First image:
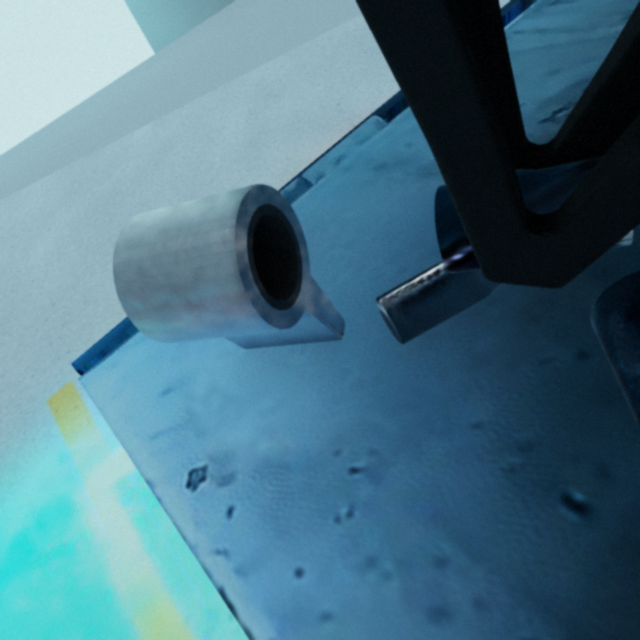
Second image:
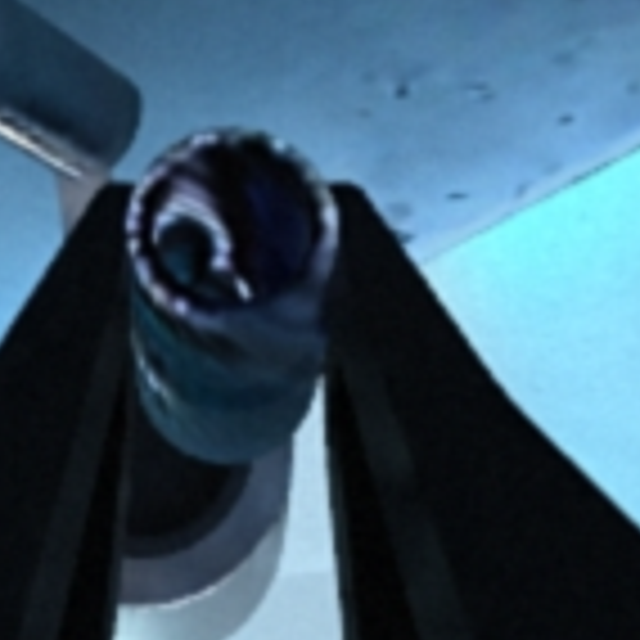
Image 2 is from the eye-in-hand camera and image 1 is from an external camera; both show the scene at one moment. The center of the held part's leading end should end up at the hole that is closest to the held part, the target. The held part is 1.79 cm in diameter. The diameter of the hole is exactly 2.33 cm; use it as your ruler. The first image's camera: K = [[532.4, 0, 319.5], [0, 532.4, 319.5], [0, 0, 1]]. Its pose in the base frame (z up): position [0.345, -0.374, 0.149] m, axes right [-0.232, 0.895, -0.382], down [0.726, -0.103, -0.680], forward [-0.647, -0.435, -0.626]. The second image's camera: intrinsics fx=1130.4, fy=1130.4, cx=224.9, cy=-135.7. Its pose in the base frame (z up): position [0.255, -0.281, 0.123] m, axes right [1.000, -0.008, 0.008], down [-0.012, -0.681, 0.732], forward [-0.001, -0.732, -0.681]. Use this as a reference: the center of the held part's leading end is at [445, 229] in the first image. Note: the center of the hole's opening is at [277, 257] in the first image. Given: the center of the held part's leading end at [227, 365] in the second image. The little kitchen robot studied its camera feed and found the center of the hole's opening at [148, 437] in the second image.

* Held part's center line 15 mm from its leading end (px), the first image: [523, 216]
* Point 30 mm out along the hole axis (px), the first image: [383, 238]
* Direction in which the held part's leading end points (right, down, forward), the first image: [-0.89, 0.09, 0.45]
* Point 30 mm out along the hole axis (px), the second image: [133, 356]
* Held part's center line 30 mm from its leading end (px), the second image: [232, 232]
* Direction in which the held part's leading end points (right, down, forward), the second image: [-0.01, 0.68, 0.74]
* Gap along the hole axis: 4.76 cm
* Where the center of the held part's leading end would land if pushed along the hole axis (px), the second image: [230, 496]
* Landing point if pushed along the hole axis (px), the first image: [251, 264]
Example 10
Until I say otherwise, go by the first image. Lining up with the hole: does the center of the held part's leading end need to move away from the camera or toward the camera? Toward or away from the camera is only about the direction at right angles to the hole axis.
Away
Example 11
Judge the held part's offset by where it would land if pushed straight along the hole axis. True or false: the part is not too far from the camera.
True
